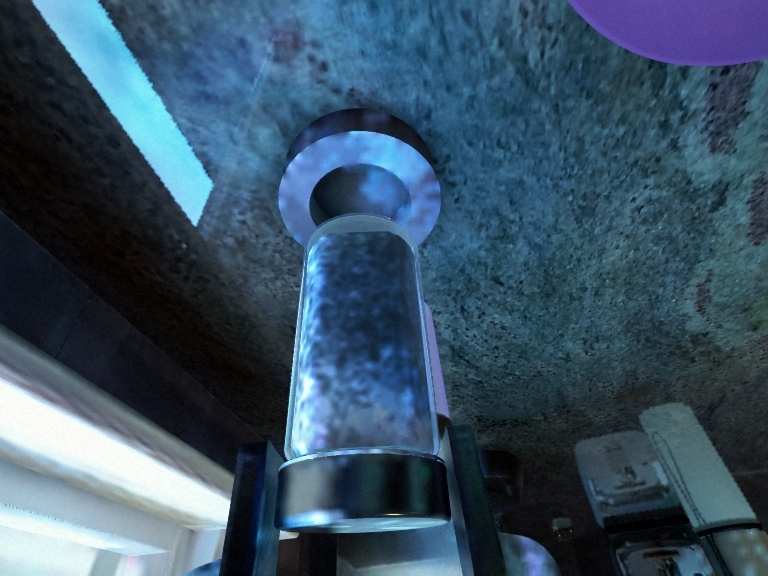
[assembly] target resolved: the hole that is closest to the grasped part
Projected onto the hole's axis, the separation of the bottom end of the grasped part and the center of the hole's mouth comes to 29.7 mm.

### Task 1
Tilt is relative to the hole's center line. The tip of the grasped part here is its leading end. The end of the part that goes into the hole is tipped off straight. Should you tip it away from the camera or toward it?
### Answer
away
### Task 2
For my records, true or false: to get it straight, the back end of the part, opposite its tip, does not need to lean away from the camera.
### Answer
True
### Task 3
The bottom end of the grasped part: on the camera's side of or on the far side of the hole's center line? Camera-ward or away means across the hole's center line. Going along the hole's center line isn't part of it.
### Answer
camera's side
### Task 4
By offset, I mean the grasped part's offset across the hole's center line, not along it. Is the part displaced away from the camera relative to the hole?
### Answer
No
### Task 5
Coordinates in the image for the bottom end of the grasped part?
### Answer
(361, 249)
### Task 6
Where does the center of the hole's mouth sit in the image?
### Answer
(360, 209)
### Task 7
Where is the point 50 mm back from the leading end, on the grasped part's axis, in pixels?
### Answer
(362, 371)
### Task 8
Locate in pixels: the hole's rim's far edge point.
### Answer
(361, 247)
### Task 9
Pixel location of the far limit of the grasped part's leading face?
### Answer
(362, 281)
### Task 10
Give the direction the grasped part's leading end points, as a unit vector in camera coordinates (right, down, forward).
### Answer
[-0.04, -0.82, 0.57]
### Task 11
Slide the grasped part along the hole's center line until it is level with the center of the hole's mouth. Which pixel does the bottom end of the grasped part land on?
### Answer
(360, 203)
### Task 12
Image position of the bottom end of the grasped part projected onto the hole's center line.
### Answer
(362, 255)
